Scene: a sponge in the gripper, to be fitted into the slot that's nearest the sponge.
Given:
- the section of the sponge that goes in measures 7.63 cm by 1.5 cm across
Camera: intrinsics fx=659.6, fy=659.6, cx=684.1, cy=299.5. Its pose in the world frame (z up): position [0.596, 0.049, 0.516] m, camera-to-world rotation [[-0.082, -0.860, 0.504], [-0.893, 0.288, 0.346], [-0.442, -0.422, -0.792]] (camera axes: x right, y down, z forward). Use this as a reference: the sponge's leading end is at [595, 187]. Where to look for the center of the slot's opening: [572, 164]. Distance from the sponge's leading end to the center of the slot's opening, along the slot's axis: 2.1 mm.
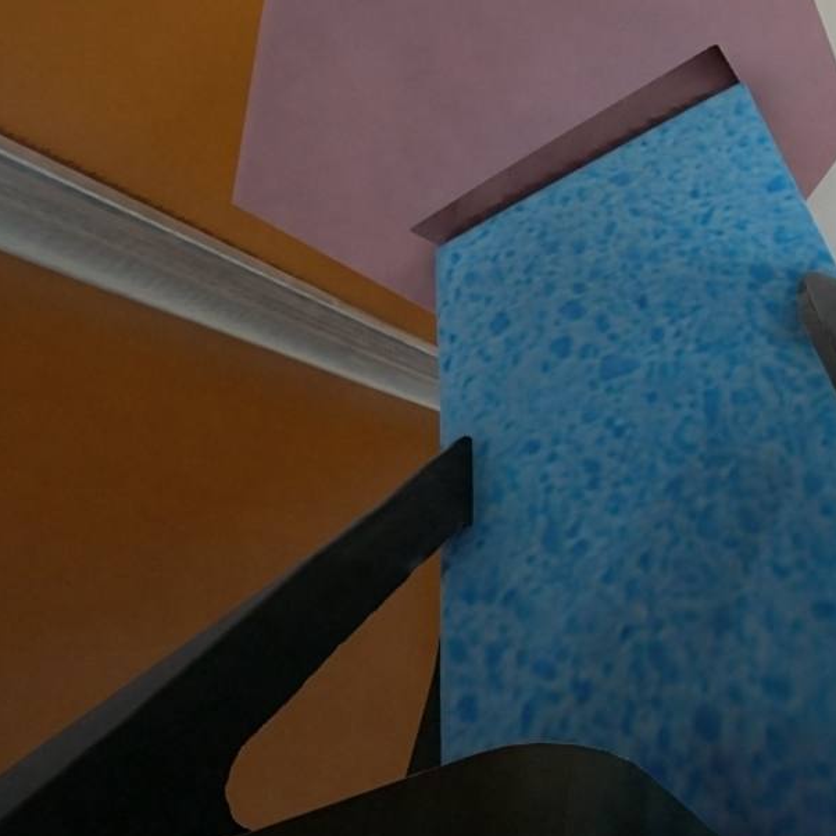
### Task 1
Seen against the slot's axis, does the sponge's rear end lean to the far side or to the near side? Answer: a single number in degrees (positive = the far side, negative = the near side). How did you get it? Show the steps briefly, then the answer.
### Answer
If it were straight, the sponge would be seen about 45° from end-on
It's seen about 42° from end-on
Its rear end leans 45 - 42 = 3° to the near side, so its leading end points to the far side
=> -3
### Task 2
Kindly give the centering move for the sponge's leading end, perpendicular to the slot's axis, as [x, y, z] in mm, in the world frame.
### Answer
[-0.1, 0.9, 6.8]
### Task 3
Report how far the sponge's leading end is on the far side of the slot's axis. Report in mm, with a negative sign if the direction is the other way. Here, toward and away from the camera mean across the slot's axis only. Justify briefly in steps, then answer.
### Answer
Leading end at [595, 187], slot at [572, 164]
Gap along the axis ≈ 2.1 mm
Pushed straight in, it lands at [593, 180]
Its miss has a component of 19.7 px to the far side
Scale that way ≈ 3.44 px/mm
Offset = 19.7 / 3.44 = 5.7 mm
=> 5.7
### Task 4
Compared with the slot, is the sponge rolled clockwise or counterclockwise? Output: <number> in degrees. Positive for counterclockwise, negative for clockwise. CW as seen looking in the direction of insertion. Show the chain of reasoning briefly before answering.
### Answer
Across its leading end, its midline runs from [455, 262] to [750, 103]
Matched to the slot, that would run from [460, 266] to [747, 97]
So it's rolled about 2° clockwise
=> -2
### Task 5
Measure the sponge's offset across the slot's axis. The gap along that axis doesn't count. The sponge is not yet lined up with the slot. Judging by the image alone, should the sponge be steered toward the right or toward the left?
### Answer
Toward the left
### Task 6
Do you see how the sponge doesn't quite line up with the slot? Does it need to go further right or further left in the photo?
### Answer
It needs to go further left.
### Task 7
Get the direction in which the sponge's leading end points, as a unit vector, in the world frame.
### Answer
[0.98, 0.19, -0.05]
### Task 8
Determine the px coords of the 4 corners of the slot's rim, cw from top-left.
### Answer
[407, 226], [718, 41], [748, 97], [459, 260]
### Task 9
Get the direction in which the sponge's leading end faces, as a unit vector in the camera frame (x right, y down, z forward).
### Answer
[-0.23, -0.77, 0.60]
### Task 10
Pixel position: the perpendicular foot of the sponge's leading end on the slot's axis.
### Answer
[573, 171]
